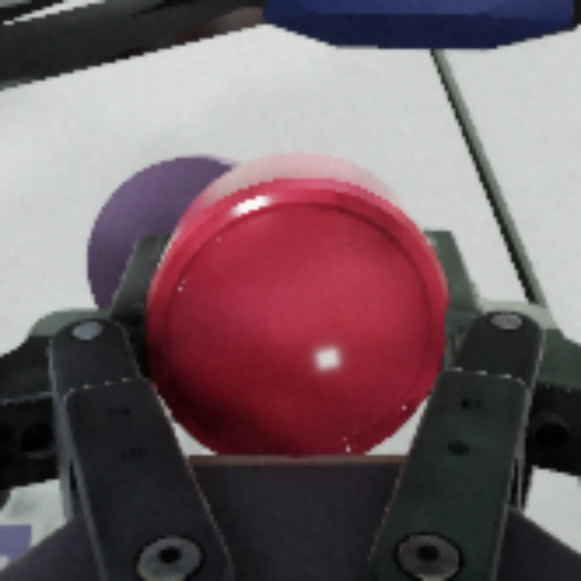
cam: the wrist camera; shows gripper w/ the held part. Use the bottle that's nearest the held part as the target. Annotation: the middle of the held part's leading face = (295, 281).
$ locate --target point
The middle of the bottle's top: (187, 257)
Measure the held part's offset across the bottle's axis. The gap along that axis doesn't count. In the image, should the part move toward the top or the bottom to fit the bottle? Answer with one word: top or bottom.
top
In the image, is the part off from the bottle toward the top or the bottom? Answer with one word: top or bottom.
bottom
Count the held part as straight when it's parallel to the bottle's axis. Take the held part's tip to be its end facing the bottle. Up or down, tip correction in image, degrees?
Down 18°
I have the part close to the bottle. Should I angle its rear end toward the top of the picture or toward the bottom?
Top
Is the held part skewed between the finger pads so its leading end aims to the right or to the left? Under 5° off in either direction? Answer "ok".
ok
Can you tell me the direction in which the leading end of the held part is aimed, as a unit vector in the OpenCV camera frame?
[-0.03, -0.13, 0.99]
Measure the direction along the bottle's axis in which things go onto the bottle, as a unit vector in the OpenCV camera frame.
[-0.04, 0.19, 0.98]
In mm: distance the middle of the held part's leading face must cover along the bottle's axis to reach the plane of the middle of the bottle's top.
Unclear from nearly end-on: probably 0 to 21 mm. A look from the side would help.
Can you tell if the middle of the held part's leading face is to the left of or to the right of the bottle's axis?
right
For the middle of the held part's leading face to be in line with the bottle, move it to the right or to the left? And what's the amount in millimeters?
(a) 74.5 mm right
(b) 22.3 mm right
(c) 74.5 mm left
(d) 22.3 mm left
d
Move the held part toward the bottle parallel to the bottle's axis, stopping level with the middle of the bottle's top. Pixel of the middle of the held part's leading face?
(294, 281)
